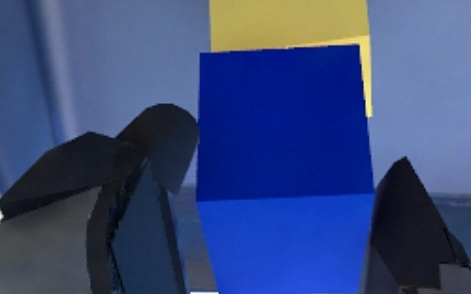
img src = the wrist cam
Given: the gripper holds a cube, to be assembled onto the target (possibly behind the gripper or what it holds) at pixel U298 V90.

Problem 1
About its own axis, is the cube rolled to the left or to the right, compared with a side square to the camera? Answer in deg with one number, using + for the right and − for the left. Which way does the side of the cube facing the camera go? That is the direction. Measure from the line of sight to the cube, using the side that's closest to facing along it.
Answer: 0

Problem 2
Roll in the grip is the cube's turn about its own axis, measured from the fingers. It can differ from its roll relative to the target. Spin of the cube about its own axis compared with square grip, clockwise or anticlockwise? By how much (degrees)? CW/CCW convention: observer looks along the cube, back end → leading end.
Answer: 0°

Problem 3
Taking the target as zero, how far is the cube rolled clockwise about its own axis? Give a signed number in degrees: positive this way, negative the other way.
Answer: 7

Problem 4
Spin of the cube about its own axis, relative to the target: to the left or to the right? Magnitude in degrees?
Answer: right, 7°

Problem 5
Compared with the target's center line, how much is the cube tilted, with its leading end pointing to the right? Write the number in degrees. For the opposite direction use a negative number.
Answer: 0

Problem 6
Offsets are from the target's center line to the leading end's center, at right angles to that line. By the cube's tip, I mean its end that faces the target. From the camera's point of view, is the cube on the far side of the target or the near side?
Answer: The far side

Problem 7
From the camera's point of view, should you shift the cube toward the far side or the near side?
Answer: The near side

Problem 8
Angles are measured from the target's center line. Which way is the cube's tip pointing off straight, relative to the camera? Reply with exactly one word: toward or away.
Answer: away

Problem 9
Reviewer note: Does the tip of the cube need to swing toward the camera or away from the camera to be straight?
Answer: The tip needs to swing 10° toward the camera.

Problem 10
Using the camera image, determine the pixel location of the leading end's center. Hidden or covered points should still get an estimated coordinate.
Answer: (281, 116)

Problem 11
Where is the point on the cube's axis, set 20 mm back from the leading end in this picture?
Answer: (284, 204)

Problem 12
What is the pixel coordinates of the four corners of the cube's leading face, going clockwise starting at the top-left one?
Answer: (199, 52), (359, 43), (346, 166), (220, 172)

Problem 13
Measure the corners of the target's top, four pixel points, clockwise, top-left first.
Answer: (210, 56), (371, 35), (372, 118), (241, 133)

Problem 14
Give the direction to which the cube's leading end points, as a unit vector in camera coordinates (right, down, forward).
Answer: [-0.01, -0.90, 0.43]

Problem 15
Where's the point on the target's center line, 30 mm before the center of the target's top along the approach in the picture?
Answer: (306, 238)

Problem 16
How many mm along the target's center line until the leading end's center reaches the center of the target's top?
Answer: 4.2 mm

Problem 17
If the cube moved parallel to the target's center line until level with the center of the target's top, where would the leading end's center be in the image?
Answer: (280, 96)

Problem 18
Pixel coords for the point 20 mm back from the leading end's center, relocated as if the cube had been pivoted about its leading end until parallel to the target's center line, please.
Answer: (285, 213)

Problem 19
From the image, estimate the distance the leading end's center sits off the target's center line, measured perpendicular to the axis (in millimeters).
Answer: 4.0 mm
